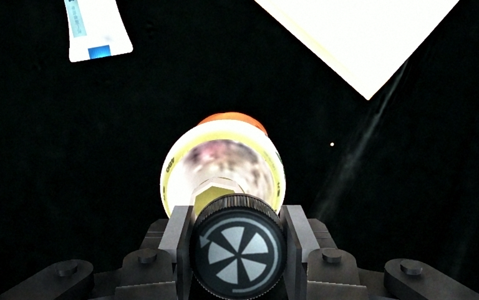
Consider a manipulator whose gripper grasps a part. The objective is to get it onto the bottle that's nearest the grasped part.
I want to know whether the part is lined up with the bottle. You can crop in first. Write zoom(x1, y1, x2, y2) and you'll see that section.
zoom(120, 140, 280, 300)
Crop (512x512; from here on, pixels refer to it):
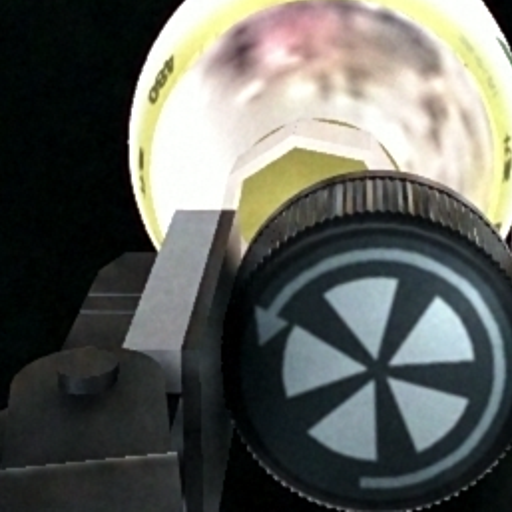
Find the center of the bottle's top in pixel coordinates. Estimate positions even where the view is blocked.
(312, 234)
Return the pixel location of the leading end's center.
(377, 310)
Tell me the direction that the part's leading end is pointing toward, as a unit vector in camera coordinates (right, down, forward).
[-0.01, -0.16, 0.99]
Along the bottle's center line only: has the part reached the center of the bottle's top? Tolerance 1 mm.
No
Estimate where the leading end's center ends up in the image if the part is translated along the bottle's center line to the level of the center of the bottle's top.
(378, 245)
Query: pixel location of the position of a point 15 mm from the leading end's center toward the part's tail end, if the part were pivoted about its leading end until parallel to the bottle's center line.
(376, 358)
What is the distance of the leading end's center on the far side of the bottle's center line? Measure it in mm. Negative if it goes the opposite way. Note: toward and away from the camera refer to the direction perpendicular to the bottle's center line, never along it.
0.5
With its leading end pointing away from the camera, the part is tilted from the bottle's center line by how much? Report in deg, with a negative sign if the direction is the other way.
-2.2
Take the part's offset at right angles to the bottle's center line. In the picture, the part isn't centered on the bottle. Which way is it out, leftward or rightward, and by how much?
Rightward, 8.5 mm
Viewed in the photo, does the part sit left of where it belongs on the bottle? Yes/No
No
